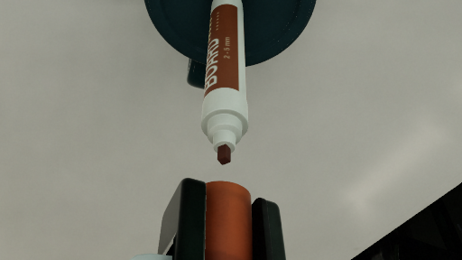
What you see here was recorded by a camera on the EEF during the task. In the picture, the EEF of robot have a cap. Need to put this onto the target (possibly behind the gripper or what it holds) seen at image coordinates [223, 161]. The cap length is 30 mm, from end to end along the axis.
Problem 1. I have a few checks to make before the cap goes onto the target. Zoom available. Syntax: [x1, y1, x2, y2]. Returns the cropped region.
[150, 80, 330, 260]
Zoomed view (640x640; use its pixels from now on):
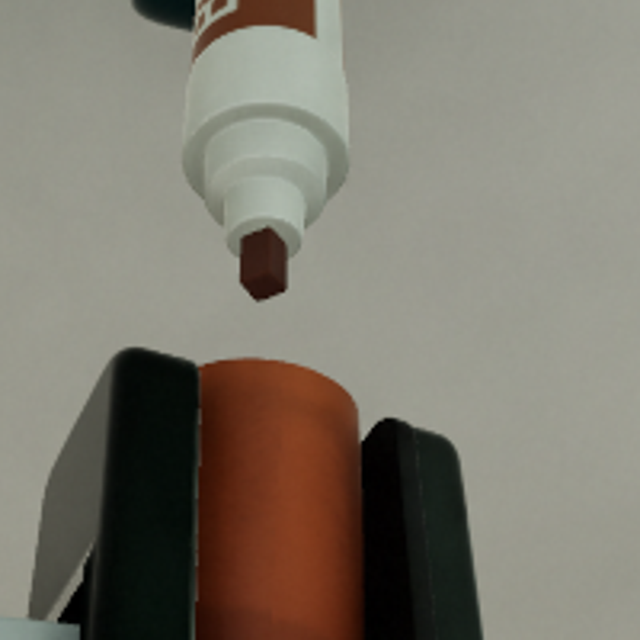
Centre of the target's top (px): (263, 288)
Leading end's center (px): (258, 411)
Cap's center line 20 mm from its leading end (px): (243, 629)
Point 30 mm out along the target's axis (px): (257, 569)
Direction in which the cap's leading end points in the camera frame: [0.05, -0.76, 0.64]
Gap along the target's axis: 15 mm

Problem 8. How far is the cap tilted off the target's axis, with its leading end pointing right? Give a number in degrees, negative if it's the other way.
2

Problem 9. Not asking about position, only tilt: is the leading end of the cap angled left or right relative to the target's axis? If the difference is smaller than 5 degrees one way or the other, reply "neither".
neither

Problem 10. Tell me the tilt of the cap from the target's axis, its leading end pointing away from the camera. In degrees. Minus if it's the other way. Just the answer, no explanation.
-5

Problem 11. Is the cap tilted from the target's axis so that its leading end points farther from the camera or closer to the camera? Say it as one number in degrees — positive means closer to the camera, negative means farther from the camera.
5
